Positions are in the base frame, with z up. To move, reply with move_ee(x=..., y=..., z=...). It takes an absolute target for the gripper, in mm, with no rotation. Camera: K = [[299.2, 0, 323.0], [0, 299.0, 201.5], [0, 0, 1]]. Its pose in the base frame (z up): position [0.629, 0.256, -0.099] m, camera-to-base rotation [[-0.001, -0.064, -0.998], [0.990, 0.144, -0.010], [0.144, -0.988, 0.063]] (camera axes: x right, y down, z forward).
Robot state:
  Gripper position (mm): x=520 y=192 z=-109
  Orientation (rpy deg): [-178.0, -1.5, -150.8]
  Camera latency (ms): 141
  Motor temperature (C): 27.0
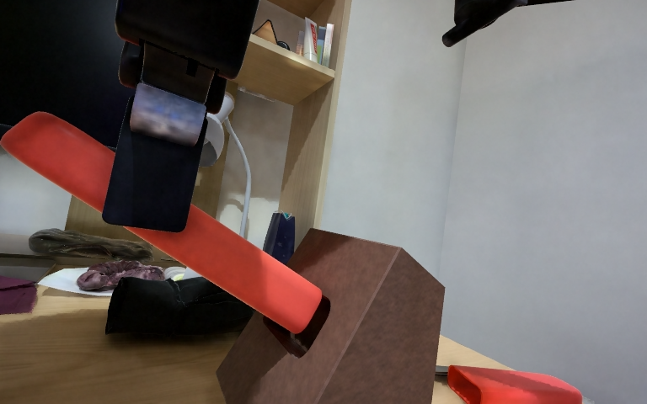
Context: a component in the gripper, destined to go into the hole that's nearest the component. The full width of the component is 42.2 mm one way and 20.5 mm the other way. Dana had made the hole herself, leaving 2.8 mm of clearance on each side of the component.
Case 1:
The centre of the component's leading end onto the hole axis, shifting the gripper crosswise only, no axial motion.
move_ee(x=523, y=192, z=-111)
